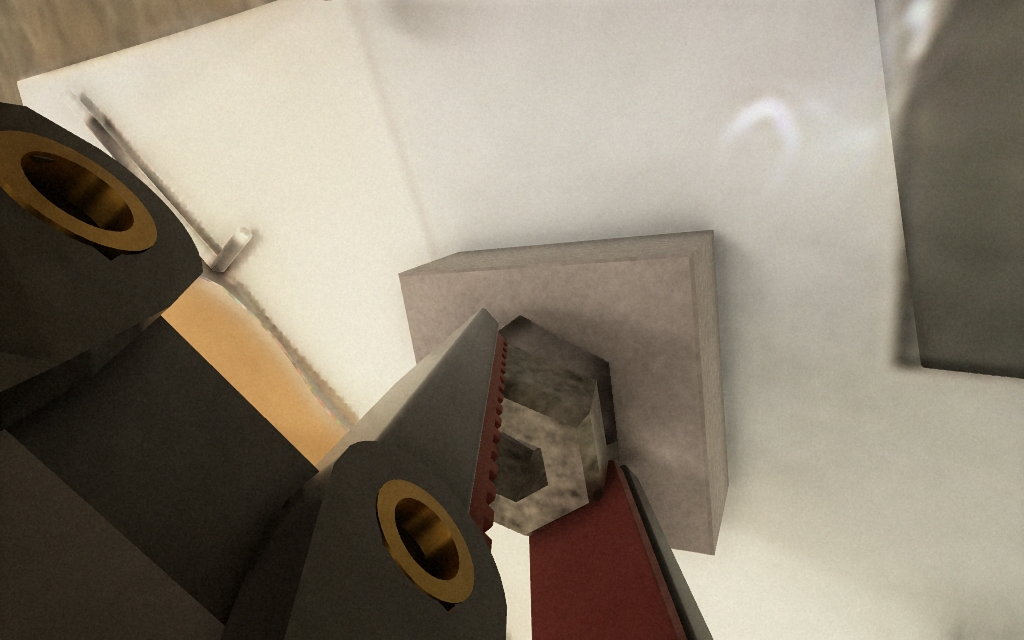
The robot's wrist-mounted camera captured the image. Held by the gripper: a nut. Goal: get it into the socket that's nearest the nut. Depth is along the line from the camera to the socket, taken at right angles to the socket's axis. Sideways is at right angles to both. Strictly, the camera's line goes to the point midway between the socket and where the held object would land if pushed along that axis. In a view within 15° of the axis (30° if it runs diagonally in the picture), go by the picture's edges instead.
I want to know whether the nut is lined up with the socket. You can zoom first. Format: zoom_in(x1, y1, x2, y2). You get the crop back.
zoom_in(360, 220, 670, 530)
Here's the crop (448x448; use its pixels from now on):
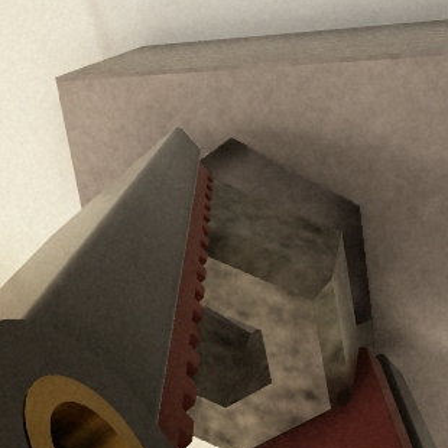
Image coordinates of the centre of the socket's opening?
[250, 267]
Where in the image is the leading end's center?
[241, 287]
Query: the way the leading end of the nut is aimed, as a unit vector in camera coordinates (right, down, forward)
[0.23, -0.39, 0.89]
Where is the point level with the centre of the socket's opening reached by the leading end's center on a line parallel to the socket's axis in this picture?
[263, 263]
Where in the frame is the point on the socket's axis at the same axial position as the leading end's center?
[227, 291]
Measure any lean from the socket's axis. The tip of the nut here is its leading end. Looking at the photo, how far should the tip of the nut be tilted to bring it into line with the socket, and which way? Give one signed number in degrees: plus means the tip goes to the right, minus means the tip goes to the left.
13°
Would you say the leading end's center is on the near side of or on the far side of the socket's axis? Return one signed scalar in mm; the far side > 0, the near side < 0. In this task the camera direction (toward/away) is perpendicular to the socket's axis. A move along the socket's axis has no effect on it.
-2.2
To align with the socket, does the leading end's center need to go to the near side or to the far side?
far side
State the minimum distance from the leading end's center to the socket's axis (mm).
2.3
